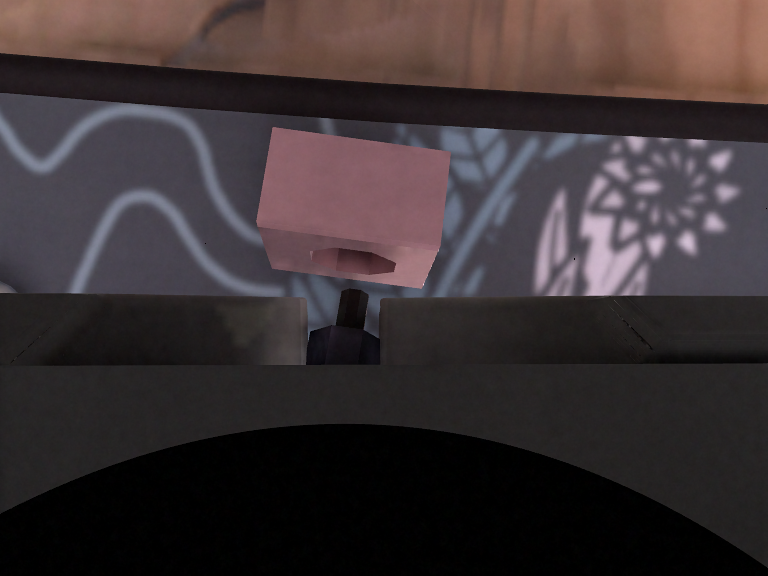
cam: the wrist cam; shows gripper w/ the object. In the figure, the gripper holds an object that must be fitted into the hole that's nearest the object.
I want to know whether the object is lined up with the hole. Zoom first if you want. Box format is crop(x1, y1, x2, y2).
crop(280, 220, 470, 410)
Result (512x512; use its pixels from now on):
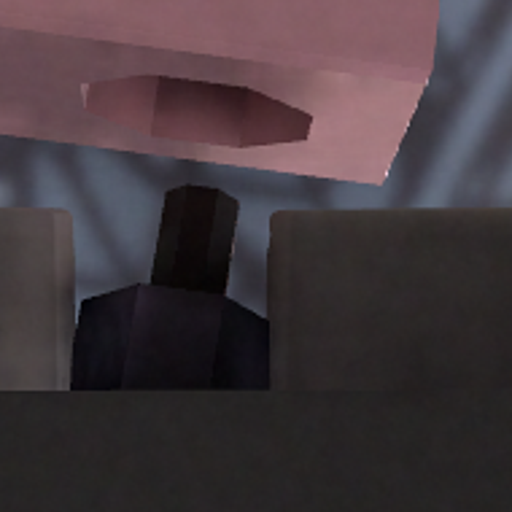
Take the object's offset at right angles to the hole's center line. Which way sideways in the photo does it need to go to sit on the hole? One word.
left
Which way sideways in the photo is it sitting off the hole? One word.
right
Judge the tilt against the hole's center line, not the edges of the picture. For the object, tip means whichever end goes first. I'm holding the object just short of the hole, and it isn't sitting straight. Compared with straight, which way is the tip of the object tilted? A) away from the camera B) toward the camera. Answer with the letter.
A
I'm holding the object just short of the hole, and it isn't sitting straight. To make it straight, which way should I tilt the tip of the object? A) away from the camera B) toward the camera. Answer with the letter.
B
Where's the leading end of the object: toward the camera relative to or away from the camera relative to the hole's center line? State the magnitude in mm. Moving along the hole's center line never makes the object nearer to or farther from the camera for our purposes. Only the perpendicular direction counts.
5.9 mm away
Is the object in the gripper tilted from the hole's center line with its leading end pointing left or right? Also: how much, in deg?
1.6 degrees right
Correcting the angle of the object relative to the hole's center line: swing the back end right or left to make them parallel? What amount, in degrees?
1.6 degrees right
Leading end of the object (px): [202, 203]
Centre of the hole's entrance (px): [196, 113]
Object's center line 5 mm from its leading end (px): [187, 293]
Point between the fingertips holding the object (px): [171, 341]
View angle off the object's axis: 62.9 degrees
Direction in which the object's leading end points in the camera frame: [0.13, -0.87, 0.47]
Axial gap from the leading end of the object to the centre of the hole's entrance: 2.9 mm
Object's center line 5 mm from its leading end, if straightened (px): [189, 301]
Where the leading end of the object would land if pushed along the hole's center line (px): [210, 146]
